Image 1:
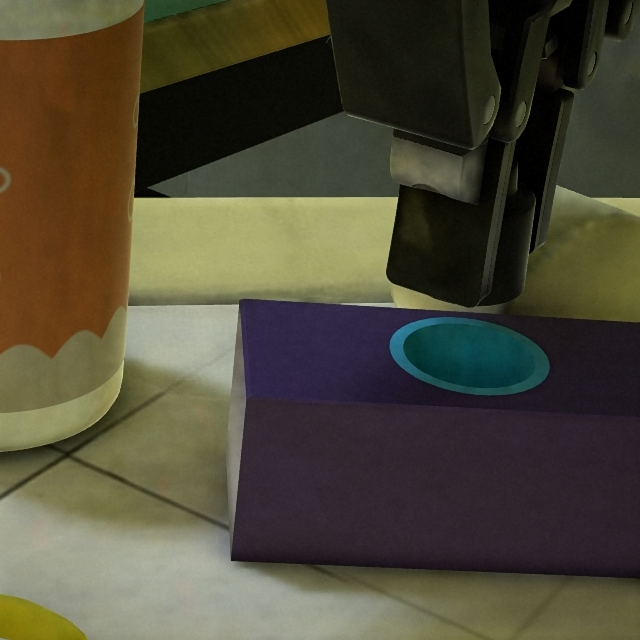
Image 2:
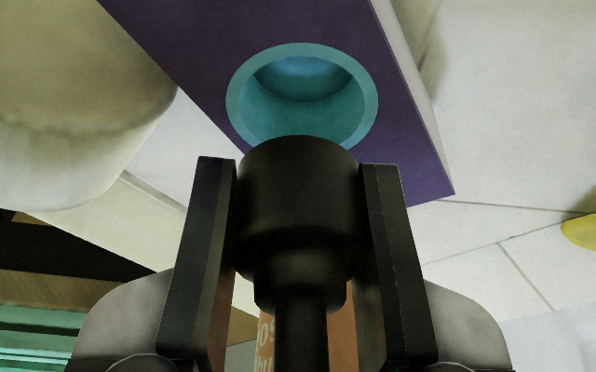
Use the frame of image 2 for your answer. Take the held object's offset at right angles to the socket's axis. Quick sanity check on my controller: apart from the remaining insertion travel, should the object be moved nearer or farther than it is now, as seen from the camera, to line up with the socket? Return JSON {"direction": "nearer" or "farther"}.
{"direction": "nearer"}
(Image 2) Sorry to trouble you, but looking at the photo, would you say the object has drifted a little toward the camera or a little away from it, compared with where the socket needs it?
away
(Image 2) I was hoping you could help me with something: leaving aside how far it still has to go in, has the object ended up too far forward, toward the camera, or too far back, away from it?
back
